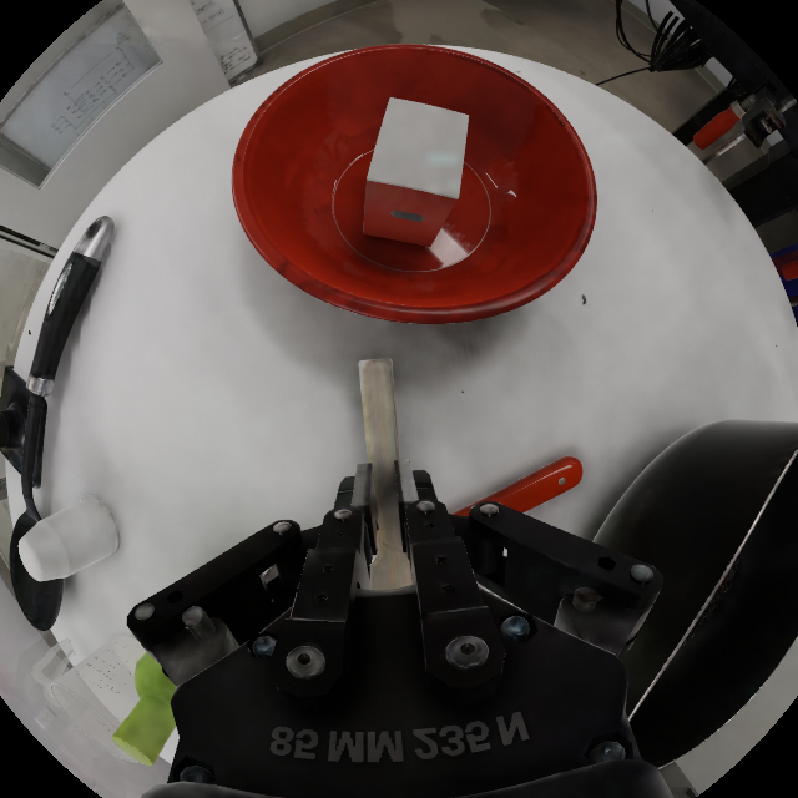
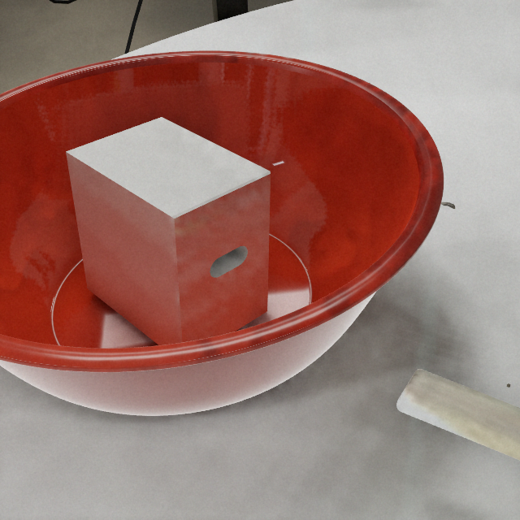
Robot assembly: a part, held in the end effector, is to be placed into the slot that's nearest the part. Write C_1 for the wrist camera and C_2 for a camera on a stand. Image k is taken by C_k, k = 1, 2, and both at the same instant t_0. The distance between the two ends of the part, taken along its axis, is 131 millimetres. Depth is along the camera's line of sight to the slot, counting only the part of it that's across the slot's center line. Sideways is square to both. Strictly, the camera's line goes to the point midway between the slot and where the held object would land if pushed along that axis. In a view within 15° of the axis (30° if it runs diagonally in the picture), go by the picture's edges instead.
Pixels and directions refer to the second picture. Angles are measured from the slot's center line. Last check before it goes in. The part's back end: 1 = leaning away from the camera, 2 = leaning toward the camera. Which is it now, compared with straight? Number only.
1
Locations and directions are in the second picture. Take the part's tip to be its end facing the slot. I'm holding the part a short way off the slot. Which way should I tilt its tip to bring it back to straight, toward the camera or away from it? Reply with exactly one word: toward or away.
away
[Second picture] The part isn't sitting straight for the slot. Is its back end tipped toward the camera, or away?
Away
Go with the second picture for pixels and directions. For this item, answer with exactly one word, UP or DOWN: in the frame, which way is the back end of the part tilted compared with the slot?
UP
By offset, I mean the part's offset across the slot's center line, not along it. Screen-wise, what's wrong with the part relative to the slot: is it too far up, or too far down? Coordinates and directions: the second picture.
It's too far down on the screen.
